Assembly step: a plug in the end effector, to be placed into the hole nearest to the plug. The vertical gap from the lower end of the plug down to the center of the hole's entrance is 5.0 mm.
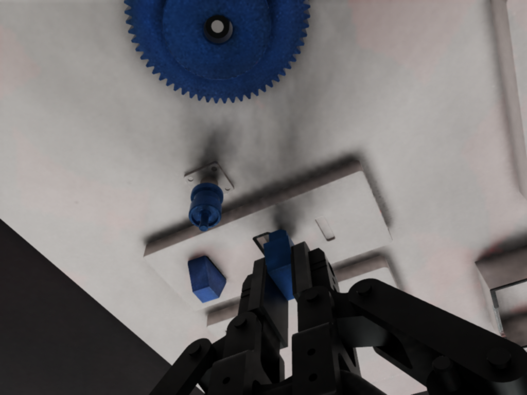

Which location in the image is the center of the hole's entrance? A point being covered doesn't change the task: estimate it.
(272, 247)

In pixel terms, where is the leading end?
(283, 242)

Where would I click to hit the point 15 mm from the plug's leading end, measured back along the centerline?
(286, 264)

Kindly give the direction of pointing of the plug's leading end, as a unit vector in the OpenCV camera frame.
[-0.06, -0.59, 0.81]

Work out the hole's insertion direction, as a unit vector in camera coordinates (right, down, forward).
[-0.03, -0.62, 0.78]

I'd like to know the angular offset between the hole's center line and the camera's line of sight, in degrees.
45°

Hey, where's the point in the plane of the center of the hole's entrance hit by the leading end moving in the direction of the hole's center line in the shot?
(282, 235)

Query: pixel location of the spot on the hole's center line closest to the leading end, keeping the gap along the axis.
(273, 254)

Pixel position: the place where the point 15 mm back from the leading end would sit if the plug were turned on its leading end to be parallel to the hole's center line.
(285, 265)

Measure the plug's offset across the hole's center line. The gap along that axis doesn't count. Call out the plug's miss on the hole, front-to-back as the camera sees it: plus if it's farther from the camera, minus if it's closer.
-7.8 mm

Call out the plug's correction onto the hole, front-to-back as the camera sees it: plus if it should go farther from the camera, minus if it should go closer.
+7.8 mm

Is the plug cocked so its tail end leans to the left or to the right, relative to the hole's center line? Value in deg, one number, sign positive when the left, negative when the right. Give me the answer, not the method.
-2

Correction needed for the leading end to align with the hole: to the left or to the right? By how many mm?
left, 5.4 mm

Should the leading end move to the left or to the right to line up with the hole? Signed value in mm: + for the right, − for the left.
-5.4
